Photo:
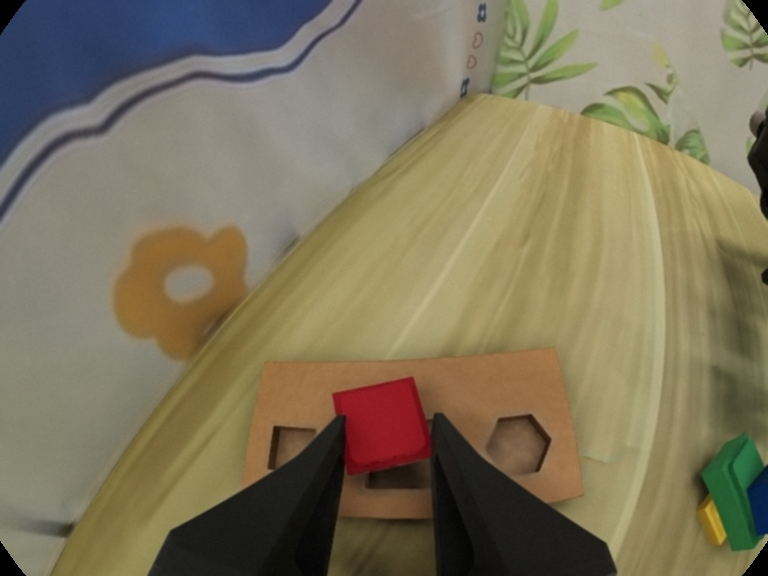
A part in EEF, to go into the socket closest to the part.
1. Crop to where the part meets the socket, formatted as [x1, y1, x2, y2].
[300, 350, 470, 520]
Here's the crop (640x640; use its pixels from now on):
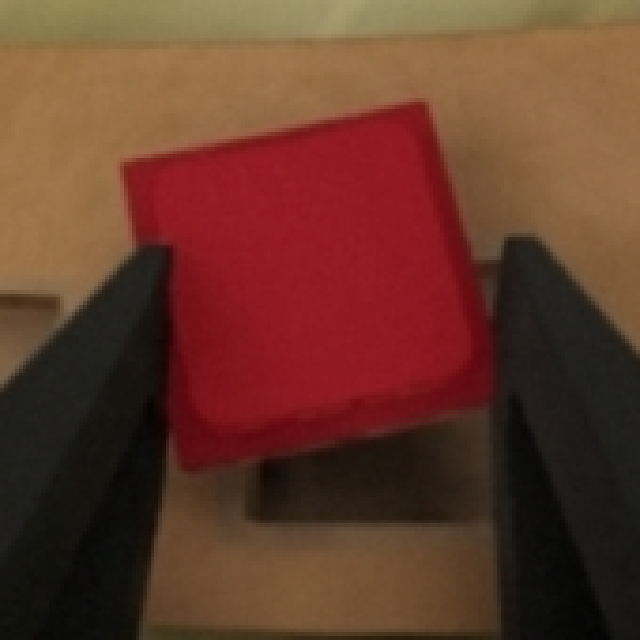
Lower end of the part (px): [309, 298]
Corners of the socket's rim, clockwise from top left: [255, 265], [518, 258], [527, 519], [243, 520]
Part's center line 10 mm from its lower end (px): [309, 279]
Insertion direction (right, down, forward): [0.13, 0.63, 0.76]
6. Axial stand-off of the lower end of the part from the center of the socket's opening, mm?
Can't tell exactly from nearly end-on: roughly 17 to 33 mm. A side view would help.
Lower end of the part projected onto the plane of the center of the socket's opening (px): [338, 346]
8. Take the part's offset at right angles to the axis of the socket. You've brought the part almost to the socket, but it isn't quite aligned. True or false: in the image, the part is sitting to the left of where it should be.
True
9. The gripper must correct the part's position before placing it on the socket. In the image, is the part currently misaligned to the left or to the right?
To the left
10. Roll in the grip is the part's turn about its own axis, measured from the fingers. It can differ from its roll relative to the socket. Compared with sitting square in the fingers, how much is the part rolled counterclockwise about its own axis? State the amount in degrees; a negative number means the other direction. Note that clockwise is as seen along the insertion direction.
16
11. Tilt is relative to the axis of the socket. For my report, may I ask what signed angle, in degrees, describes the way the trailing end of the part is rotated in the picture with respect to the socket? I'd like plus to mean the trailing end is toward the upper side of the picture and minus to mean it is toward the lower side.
-3°
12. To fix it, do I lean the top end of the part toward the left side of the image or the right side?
Left side
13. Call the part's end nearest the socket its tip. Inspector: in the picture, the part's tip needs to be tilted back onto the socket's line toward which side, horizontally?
Right
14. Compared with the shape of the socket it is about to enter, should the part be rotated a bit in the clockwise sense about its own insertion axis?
Yes
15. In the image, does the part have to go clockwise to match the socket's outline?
Yes.
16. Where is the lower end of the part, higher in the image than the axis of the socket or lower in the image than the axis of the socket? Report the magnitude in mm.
Higher, 6.0 mm
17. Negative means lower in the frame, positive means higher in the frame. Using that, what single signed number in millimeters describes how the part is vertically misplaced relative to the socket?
+6.0 mm
